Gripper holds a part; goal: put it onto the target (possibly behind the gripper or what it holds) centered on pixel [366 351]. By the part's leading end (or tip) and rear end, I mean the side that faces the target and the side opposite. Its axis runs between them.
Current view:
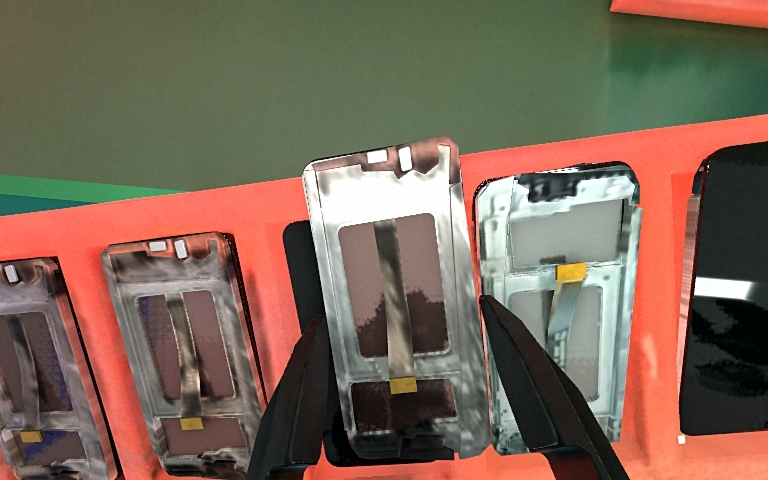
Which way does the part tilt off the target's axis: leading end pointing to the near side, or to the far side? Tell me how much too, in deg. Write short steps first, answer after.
If it were straight, the part would be seen about 27° from end-on
It's seen about 25° from end-on
Its rear end leans 27 - 25 = 2° to the near side, so its leading end points to the far side
Final answer: Far side, 2 degrees

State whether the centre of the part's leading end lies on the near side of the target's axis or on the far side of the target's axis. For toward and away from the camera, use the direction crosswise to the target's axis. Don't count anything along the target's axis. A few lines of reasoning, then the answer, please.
Leading end at [400, 312], target at [366, 351]
Gap along the axis ≈ 12.2 mm
Pushed straight on, it lands at [400, 301]
Its miss has a component of 52.9 px to the near side
Scale that way ≈ 1.64 px/mm
Offset = 52.9 / 1.64 = 32.3 mm
Final answer: Near side

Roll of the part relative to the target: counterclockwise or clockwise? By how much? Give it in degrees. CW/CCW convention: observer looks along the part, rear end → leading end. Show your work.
Across its leading end, its midline runs from [328, 320] to [476, 303]
Matched to the target, that would run from [328, 319] to [476, 304]
So it's rolled about 1° counterclockwise
Final answer: Counterclockwise, 1 degree
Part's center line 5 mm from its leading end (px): [400, 316]
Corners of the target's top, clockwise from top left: [278, 223], [415, 205], [443, 462], [327, 468]
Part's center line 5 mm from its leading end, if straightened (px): [400, 317]
